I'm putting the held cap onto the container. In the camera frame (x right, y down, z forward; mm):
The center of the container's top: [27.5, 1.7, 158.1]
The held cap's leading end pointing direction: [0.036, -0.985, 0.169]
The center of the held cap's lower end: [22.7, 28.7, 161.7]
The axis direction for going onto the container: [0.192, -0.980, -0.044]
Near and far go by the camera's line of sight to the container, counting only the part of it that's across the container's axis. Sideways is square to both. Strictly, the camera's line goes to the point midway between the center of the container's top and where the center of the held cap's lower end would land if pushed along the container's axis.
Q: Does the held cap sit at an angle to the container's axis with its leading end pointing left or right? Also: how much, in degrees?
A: left, 10.9°
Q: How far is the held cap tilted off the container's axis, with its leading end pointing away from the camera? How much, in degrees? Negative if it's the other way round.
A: 10.7
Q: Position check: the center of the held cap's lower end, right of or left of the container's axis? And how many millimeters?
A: right, 0.1 mm
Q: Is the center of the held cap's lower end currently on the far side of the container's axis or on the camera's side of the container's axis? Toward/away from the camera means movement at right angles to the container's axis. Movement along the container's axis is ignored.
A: far side
